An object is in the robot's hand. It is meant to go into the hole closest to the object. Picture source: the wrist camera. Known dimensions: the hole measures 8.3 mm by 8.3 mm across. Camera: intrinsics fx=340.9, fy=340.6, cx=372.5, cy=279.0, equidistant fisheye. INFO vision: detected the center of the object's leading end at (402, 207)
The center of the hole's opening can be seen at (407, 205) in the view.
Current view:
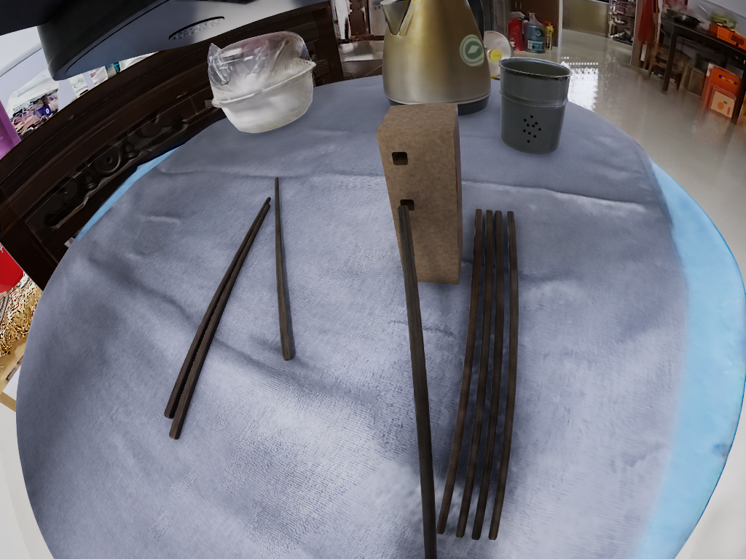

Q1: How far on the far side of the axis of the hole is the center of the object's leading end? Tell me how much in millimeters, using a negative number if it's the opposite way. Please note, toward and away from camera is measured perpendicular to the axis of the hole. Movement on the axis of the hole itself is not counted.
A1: -7.9
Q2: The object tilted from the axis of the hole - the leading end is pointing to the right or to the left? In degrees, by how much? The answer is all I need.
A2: left, 18 degrees
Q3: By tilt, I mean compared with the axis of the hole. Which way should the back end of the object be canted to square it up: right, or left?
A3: It should be canted left.
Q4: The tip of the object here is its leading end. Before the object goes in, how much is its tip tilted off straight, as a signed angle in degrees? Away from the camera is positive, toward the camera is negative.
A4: -10°
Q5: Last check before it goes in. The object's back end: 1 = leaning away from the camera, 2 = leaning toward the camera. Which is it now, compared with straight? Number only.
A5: 1
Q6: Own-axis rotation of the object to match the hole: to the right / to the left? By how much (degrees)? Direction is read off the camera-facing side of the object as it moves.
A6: Unclear from this view: somewhere between 21 degrees left and 8 degrees right. I'd look again from closer, or from another side.
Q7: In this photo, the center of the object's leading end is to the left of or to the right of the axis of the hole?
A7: left
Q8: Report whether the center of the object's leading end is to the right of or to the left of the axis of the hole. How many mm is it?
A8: left, 2.2 mm
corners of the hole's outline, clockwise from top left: (399, 199), (413, 199), (415, 210), (401, 210)
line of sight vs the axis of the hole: 39 degrees
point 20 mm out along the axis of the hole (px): (401, 226)
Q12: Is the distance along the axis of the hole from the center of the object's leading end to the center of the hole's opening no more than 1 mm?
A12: no
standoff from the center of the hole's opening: 13.1 mm
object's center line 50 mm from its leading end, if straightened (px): (382, 275)
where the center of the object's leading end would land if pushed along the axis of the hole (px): (406, 193)
